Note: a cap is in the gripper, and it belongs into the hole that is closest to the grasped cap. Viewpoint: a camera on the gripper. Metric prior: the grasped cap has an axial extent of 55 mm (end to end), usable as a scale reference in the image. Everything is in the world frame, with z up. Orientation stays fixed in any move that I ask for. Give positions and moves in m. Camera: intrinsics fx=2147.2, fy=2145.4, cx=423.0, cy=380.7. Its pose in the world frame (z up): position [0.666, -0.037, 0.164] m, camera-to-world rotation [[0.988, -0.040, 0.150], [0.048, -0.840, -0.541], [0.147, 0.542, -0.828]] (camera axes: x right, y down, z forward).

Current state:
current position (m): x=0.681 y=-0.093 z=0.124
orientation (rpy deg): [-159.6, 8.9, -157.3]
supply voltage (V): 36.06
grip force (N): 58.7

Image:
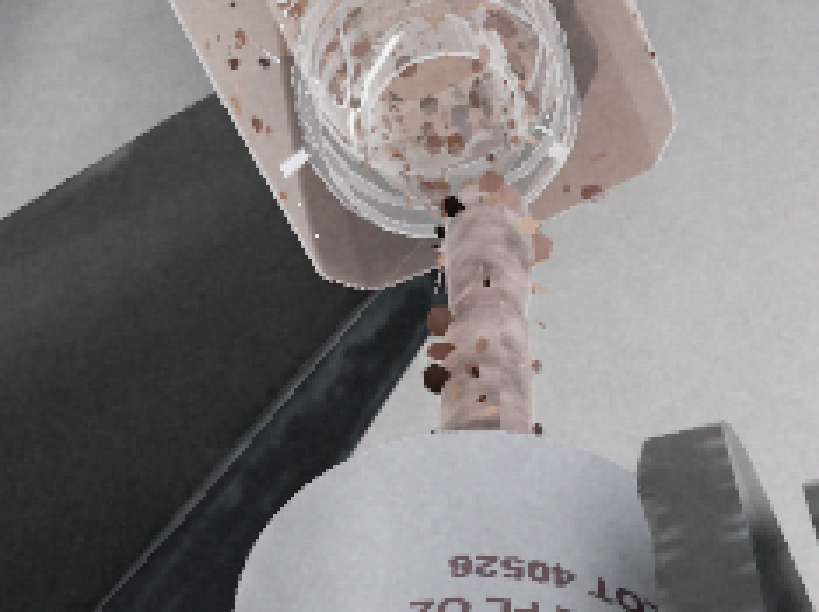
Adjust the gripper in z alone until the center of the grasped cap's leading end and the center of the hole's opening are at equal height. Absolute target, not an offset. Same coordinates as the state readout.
x=0.681 y=-0.093 z=0.118
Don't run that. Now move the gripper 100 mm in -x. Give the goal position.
x=0.581 y=-0.093 z=0.124
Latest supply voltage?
36.06 V
